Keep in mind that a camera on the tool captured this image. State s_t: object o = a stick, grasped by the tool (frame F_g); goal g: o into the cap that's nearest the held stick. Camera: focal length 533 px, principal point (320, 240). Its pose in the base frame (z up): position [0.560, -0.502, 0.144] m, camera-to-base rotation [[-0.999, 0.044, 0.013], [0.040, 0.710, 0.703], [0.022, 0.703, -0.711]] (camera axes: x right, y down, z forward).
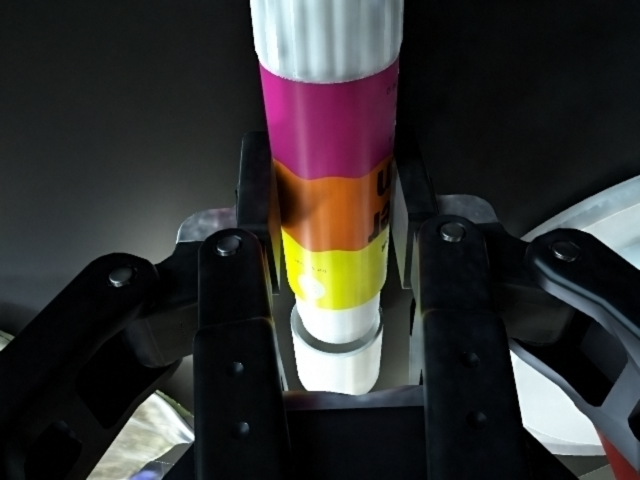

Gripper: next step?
It's lined up and straight, so push it straight in.
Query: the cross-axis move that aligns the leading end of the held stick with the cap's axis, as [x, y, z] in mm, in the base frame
[0.5, 0.0, -0.2]
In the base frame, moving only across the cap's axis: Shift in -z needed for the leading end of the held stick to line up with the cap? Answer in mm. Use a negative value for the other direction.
+0.2
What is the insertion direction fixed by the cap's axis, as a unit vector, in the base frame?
[0.00, 1.00, 0.00]
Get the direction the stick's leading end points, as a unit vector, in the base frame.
[-0.01, 1.00, 0.01]
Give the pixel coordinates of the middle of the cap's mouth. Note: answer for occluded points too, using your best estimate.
(336, 317)
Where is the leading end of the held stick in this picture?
(338, 313)
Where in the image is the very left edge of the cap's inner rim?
(293, 318)
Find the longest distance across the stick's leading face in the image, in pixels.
74 px
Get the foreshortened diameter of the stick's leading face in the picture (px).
59 px
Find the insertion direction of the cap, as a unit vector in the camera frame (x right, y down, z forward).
[0.04, 0.71, 0.70]
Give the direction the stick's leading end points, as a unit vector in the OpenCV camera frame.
[0.05, 0.72, 0.70]
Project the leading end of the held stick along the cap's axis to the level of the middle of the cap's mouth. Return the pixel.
(338, 317)
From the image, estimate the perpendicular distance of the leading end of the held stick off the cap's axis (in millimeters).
0.5 mm
